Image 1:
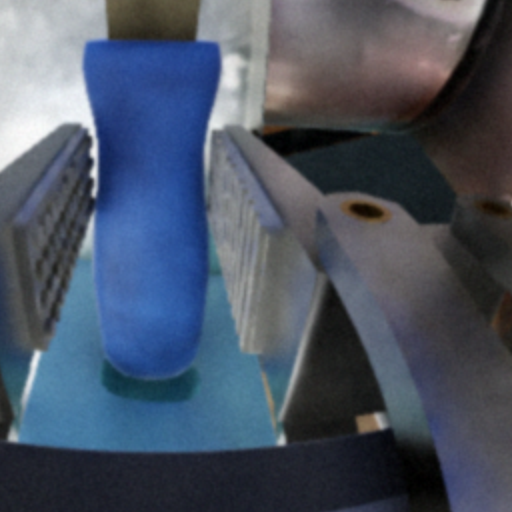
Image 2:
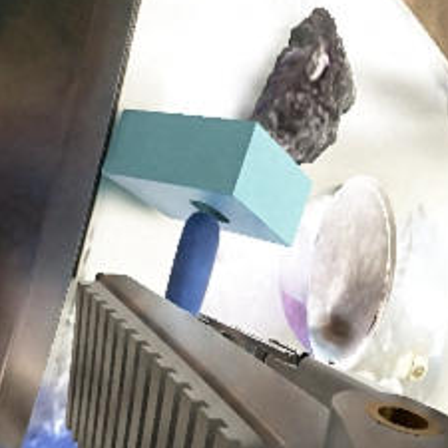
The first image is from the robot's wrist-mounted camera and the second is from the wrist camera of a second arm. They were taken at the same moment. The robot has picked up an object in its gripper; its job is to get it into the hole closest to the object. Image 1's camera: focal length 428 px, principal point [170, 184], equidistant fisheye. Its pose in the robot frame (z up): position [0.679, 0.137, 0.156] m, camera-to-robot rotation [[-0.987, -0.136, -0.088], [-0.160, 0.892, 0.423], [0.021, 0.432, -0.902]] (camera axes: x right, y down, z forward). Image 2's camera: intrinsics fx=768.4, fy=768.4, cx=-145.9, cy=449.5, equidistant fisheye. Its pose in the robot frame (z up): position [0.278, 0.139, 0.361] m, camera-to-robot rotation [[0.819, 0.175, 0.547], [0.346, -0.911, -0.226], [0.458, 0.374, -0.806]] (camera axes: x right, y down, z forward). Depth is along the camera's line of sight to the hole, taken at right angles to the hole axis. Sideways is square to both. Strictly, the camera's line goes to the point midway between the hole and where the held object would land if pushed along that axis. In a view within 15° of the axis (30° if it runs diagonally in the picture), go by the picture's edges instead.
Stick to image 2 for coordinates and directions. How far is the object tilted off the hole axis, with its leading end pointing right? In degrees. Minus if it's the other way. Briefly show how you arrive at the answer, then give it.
Leading end at [207, 213]
50 mm back along its center line: [187, 289]
If it were straight, that would be at [180, 286]
The difference has a component of 7.1 px right
At about 1.58 px/mm, that's 7.1 / 1.58 = 4.5 mm
Its back end leans asin(4.5 / 50) = 5° that way, so its leading end points left
Answer: -5
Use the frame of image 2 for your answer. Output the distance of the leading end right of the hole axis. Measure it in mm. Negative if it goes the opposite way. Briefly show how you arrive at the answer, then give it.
Leading end at [207, 213], hole at [210, 211]
Gap along the axis ≈ 1.6 mm
Pushed straight in, it lands at [207, 211]
Its miss has a component of 2.4 px left
Scale that way ≈ 1.58 px/mm
Offset = 2.4 / 1.58 = 1.5 mm
Answer: -1.5
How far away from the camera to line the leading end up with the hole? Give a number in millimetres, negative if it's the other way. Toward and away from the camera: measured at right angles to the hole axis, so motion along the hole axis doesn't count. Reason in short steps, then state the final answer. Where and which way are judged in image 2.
Image 2: leading end at [207, 213], hole at [210, 211]
Image 1: leading end at [151, 370], hole at [150, 377]
Let g be the gap along the axis, d the offset away from image 2's camera, and s the offset to the right in image 2
s ≈ -1.5 mm
In image 2 it looks 1.8 mm out along the axis: 0.97 g + 0.23 d = 1.8
In image 1 it looks -0.2 mm across the axis (right is positive): -0.88 d - 0.48 s = -0.2
Solving: g = 1.6 mm, d = 1.0 mm
Answer: -1.0
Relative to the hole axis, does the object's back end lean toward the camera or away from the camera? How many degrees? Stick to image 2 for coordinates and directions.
away, 6°
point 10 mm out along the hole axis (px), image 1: [154, 358]
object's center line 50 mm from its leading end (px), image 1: [150, 251]
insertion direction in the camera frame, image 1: [-0.16, 0.89, 0.42]
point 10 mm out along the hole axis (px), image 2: [205, 226]
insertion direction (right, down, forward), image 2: [0.35, -0.91, -0.23]
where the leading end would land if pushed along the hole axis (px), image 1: [150, 373]
